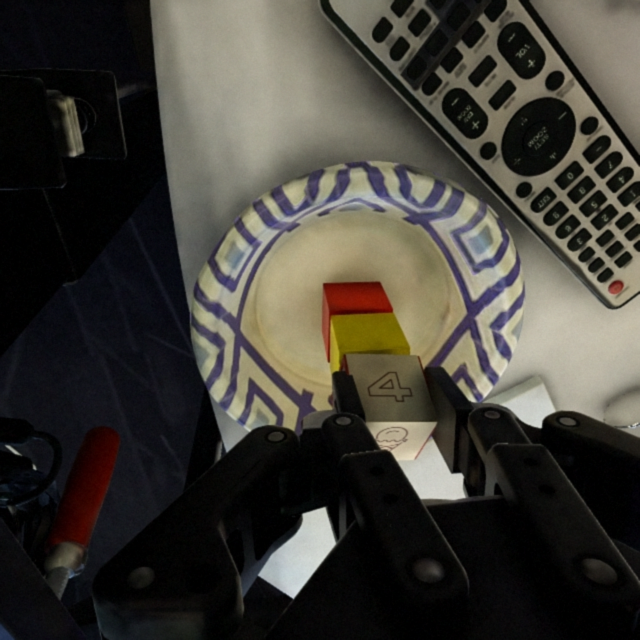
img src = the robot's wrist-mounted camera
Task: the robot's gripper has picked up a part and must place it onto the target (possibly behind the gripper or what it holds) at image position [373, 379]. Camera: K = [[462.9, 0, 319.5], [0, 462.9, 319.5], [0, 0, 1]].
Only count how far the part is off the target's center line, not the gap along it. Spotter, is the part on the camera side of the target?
Yes

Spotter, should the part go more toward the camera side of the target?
No

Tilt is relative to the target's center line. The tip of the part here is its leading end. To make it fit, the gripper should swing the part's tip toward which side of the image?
Left

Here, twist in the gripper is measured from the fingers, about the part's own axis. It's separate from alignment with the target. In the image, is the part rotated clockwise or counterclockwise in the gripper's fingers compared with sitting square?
clockwise

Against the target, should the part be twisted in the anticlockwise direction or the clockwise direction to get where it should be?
anticlockwise

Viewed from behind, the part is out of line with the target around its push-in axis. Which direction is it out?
Clockwise

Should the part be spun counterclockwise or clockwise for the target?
Counterclockwise

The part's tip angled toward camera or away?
toward

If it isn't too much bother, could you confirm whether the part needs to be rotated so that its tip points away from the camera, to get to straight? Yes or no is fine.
Yes
